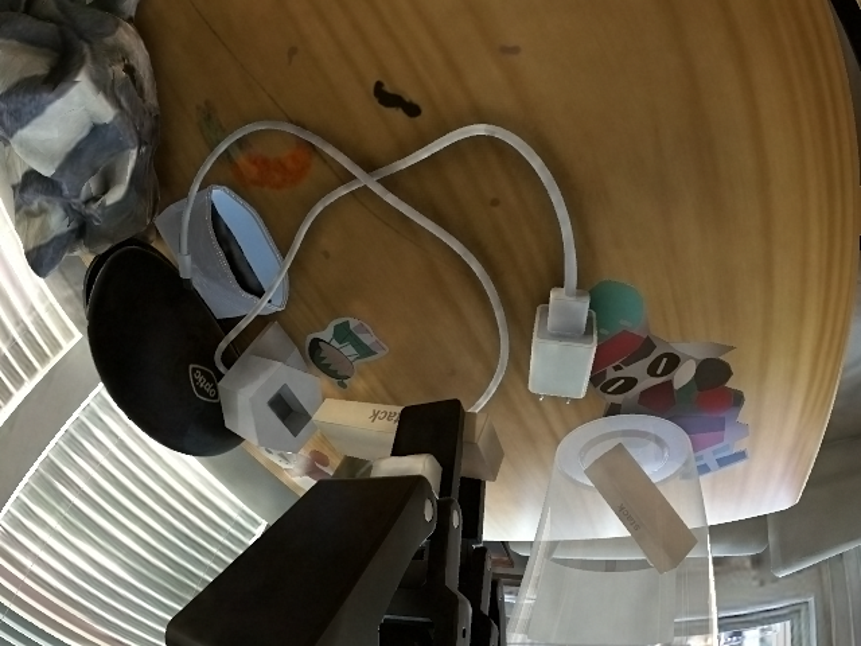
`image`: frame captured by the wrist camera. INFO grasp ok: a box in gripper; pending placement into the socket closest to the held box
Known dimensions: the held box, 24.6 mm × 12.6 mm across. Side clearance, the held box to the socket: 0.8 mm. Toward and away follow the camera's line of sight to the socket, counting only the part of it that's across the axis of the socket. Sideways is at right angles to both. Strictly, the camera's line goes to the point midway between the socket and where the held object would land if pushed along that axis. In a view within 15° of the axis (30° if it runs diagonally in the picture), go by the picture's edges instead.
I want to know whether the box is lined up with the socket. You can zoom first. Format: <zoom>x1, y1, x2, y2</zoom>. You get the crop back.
<zoom>220, 320, 530, 630</zoom>
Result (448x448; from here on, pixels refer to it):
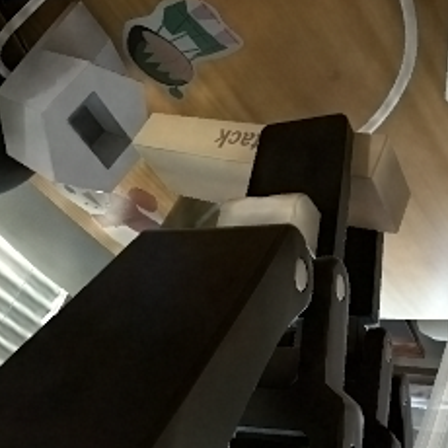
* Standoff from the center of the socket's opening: 30.8 mm
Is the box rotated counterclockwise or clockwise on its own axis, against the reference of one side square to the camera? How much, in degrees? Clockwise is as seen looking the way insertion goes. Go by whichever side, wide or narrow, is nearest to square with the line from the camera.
Clockwise, 33°
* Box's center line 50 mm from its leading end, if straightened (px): (291, 198)
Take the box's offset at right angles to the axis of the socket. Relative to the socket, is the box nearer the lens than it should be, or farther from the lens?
Farther
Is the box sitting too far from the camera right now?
Yes
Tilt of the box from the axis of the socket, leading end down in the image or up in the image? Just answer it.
Down
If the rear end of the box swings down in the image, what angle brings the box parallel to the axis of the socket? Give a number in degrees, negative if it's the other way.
7
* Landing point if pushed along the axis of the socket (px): (105, 132)
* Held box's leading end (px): (161, 153)
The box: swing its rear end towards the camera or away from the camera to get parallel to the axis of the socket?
Towards
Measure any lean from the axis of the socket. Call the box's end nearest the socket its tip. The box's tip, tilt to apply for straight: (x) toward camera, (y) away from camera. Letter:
y
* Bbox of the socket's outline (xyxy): [66, 89, 132, 170]
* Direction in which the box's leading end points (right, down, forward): [-0.86, 0.04, 0.52]
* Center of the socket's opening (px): (100, 131)
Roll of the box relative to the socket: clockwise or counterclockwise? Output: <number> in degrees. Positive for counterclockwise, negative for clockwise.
0
